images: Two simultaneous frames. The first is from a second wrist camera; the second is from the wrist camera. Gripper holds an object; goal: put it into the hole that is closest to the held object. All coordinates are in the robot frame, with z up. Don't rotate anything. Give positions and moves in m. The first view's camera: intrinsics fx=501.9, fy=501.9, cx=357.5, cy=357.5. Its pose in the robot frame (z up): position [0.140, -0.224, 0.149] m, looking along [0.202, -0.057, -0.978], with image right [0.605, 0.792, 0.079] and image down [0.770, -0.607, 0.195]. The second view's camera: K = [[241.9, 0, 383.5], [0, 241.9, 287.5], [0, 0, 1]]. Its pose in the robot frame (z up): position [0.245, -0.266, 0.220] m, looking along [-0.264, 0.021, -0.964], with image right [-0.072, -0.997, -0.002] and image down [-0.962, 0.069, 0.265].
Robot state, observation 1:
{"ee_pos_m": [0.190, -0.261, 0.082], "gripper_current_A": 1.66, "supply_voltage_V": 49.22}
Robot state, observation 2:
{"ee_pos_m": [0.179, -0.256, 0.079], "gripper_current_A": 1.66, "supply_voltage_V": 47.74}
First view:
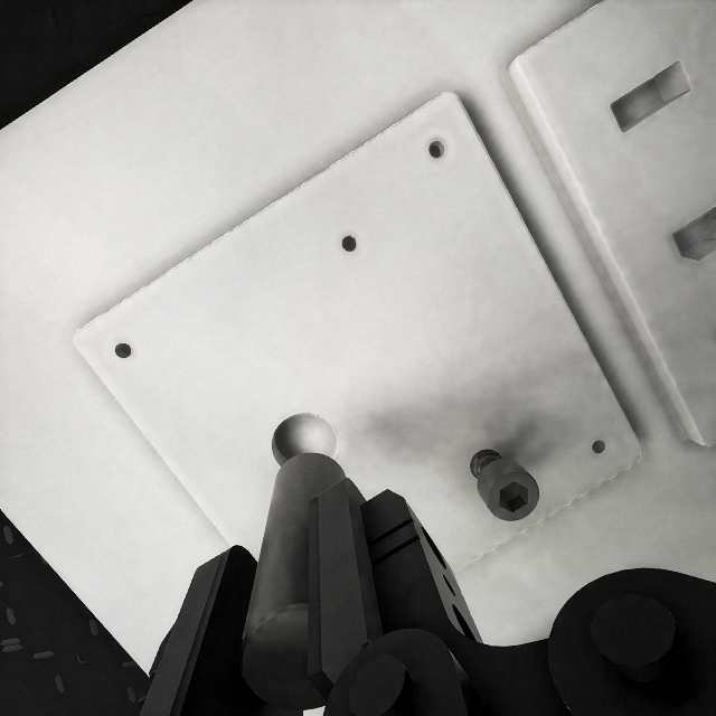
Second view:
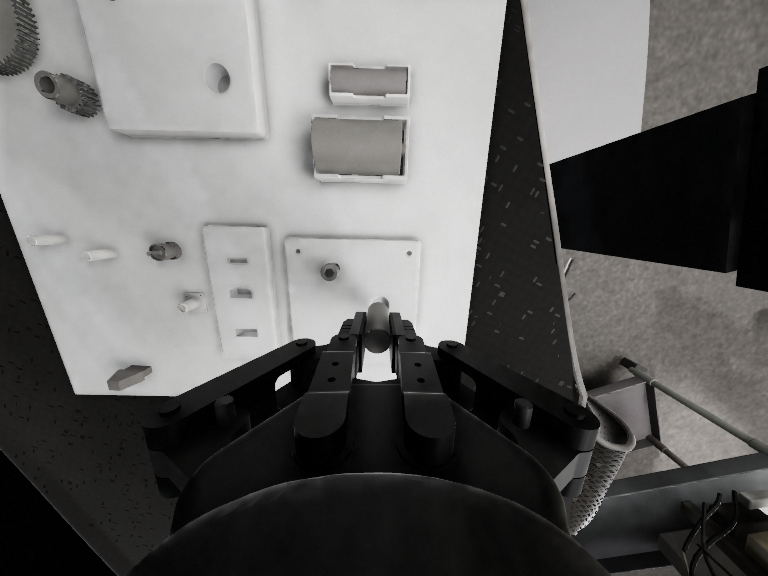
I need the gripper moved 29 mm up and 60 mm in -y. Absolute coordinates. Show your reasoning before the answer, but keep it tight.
Now at [0.179, -0.256, 0.079]
Move by [0.000, -0.060, 0.029]
x: 0.179 + 0.000 = 0.179
y: -0.256 - 0.060 = -0.316
z: 0.079 + 0.029 = 0.108
Answer: [0.179, -0.316, 0.108]
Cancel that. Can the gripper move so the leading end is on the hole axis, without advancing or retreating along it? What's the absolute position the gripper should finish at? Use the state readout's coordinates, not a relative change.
[0.177, -0.256, 0.079]
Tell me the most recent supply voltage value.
47.74 V
